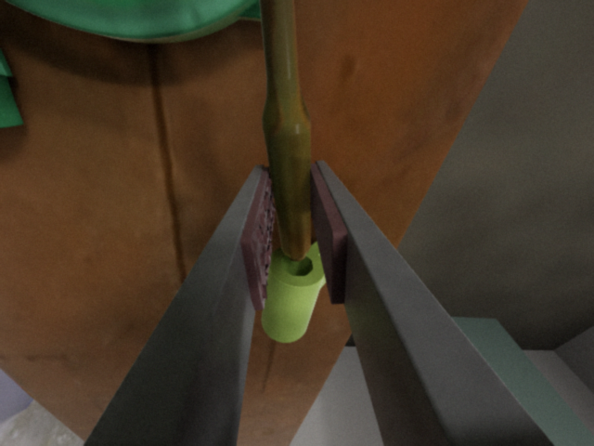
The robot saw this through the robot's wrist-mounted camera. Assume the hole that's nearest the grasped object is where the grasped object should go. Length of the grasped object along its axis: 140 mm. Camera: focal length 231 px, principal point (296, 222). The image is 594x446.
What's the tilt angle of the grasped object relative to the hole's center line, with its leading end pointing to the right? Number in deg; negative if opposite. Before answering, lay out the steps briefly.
Leading end at (296, 255)
50 mm back along its center line: (290, 172)
If it were straight, that would be at (316, 165)
The difference has a component of 22.7 px to the left
At about 2.56 px/mm, that's 22.7 / 2.56 = 8.9 mm
Its rear end leans asin(8.9 / 50) = 10° that way, so its leading end points to the right
Answer: 10

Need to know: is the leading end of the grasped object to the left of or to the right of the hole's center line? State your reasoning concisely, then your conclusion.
Leading end at (296, 255), hole at (297, 263)
Gap along the axis ≈ 1.2 mm
Pushed straight in, it lands at (296, 257)
Its miss has a component of 2.1 px to the left
Scale that way ≈ 1.92 px/mm
Offset = 2.1 / 1.92 = 1.1 mm
Answer: left

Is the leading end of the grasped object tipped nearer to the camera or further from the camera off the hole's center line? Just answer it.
further

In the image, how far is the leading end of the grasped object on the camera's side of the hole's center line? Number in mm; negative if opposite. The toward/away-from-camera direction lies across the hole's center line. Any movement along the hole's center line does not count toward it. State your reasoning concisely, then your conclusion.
Leading end at (296, 255), hole at (297, 263)
Gap along the axis ≈ 1.2 mm
Pushed straight in, it lands at (296, 257)
Its miss has a component of 6.3 px further from the camera
Scale that way ≈ 1.34 px/mm
Offset = 6.3 / 1.34 = 4.7 mm
Answer: -4.7

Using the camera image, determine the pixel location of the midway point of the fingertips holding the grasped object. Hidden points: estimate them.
(291, 187)

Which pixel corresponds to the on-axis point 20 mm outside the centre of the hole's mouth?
(303, 233)

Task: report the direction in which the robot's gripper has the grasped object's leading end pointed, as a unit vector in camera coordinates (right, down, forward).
[0.05, 0.72, 0.69]

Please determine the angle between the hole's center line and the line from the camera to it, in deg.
45°

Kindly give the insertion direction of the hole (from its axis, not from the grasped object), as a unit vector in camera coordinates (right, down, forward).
[-0.16, 0.81, 0.57]
